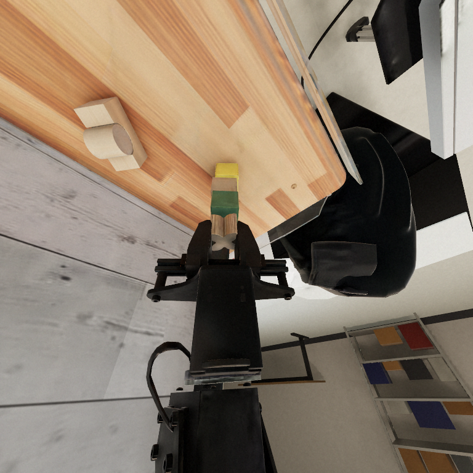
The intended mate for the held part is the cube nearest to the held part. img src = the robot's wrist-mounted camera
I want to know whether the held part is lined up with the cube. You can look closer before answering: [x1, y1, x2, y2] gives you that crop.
[180, 180, 280, 280]
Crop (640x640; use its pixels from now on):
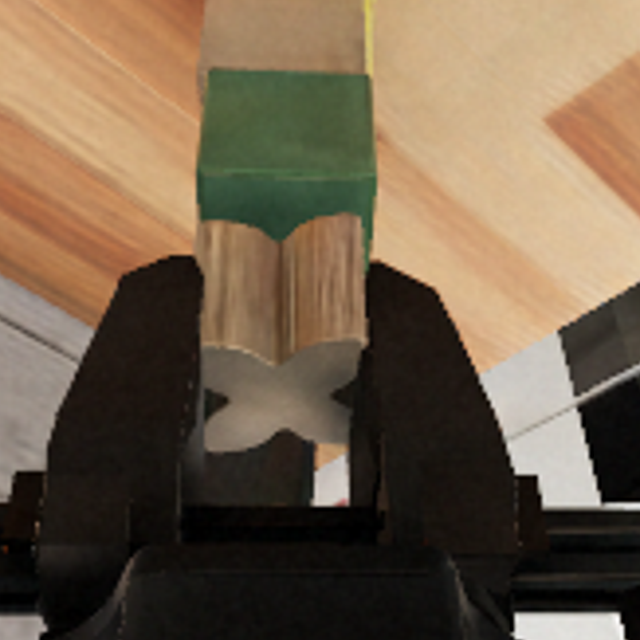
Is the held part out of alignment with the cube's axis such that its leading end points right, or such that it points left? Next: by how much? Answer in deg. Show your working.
Leading end at [283, 274]
20 mm back along its center line: [281, 375]
If it were straight, that would be at [280, 373]
The difference has a component of 0.4 px right
At about 7.11 px/mm, that's 0.4 / 7.11 = 0.1 mm
Its tail end leans asin(0.1 / 20) = 0° that way
Answer: 0°
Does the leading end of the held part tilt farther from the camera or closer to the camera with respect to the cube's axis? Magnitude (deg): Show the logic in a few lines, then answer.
Leading end at [283, 274]
20 mm back along its center line: [281, 375]
If it were straight, that would be at [280, 373]
The difference has a component of 1.4 px farther from the camera
At about 4.61 px/mm, that's 1.4 / 4.61 = 0.3 mm
Its tail end leans asin(0.3 / 20) = 1° that way, so its leading end points closer to the camera
Answer: Closer, 1°
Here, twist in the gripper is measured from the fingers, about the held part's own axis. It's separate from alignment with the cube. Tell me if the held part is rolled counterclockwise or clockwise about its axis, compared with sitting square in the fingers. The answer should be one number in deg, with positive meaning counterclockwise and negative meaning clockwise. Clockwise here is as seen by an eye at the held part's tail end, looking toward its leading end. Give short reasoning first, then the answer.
Across its leading end, its midline runs from [203, 278] to [363, 270]
Square in the fingers, that would run from [202, 271] to [363, 277]
So it's rolled about 7° counterclockwise
Answer: 7
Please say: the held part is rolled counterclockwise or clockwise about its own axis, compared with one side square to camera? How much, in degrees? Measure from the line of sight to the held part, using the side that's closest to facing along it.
Counterclockwise, 6°
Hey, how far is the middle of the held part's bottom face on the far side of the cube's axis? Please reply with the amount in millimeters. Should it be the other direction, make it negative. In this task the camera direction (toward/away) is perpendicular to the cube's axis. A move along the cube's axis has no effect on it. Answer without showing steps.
-5.6
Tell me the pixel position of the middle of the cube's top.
[286, 242]
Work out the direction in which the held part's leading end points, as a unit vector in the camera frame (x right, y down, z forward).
[-0.03, -0.76, 0.65]
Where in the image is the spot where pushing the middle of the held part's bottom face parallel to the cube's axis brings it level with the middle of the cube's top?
[285, 216]
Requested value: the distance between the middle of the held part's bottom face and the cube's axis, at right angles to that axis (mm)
5.6 mm
